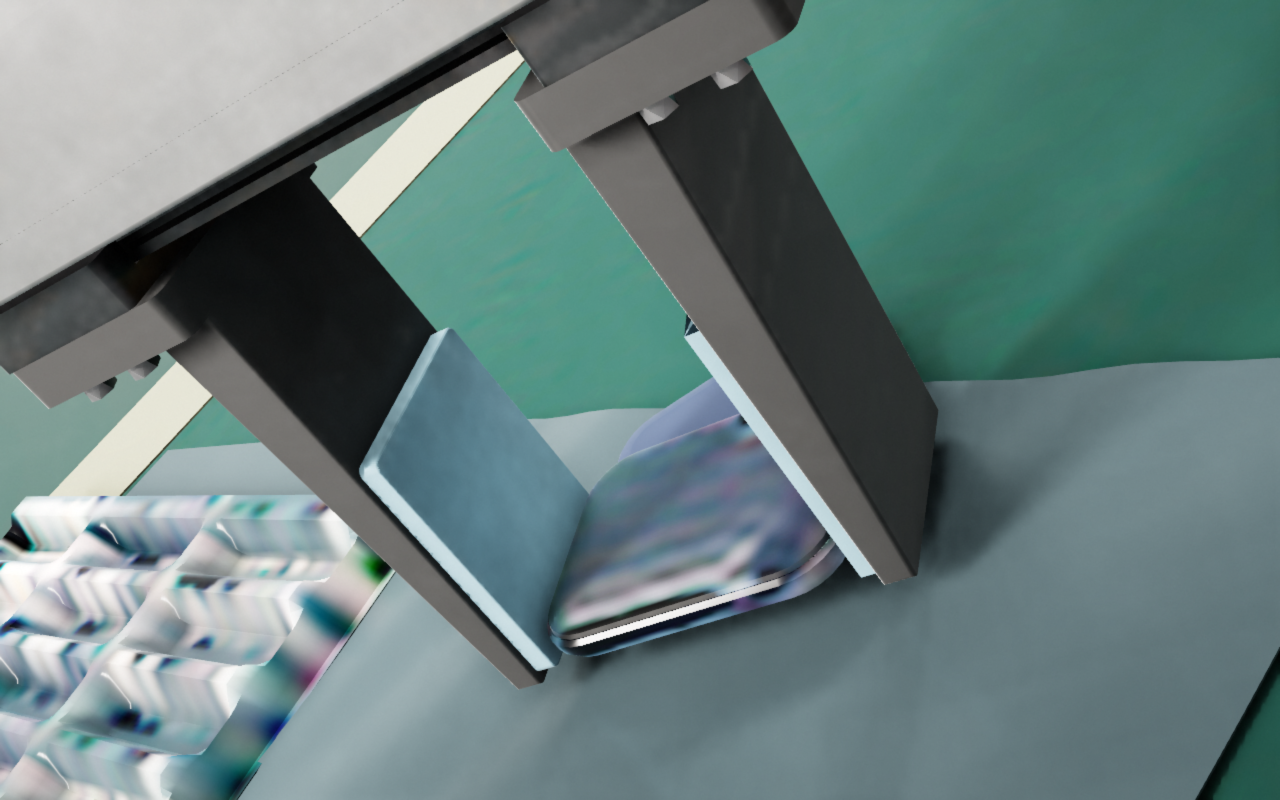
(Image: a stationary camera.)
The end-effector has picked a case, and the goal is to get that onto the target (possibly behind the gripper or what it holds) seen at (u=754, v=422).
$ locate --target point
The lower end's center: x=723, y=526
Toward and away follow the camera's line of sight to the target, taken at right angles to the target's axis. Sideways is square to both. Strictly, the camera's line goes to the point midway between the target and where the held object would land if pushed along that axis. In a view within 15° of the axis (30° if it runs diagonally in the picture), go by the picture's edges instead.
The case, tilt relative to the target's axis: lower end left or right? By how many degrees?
Left, 1°
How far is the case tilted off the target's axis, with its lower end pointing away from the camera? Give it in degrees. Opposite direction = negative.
-2
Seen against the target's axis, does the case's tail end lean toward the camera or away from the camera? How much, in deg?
Away, 2°
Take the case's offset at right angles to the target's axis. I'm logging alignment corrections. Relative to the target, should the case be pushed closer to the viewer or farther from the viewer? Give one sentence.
It should be pushed farther from the viewer.
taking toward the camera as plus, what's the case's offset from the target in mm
+18.5 mm
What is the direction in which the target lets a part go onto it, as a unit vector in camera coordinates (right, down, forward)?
[0.56, 0.68, 0.48]
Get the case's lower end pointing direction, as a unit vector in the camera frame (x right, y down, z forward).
[0.56, 0.70, 0.45]
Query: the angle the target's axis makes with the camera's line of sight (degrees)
58°
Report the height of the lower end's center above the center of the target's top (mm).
2.1 mm
